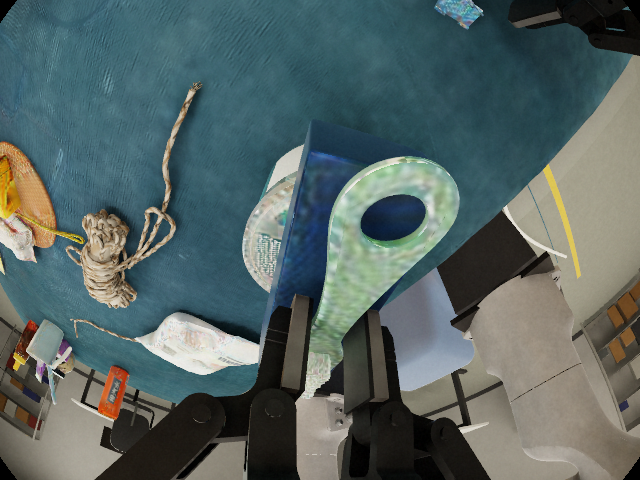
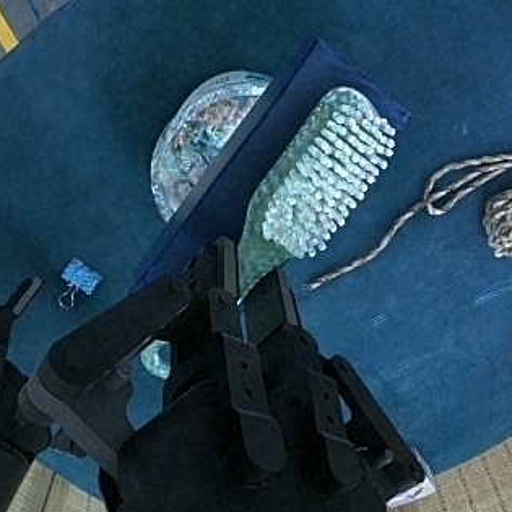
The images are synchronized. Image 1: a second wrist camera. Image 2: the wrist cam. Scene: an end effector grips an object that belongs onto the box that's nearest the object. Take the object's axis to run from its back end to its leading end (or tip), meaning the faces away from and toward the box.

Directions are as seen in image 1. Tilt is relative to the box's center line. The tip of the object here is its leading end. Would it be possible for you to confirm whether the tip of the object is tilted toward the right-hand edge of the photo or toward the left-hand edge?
It is tilted toward the right-hand edge.
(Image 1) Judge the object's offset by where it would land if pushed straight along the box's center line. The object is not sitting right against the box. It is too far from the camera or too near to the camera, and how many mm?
Too near to the camera, by 10.8 mm.
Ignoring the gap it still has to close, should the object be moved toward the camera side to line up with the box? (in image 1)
No
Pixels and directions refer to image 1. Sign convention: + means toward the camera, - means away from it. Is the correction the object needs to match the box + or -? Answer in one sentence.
The correction is -.
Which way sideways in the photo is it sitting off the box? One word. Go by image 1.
left
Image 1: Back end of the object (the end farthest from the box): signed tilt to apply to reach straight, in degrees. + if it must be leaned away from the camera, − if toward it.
-5°
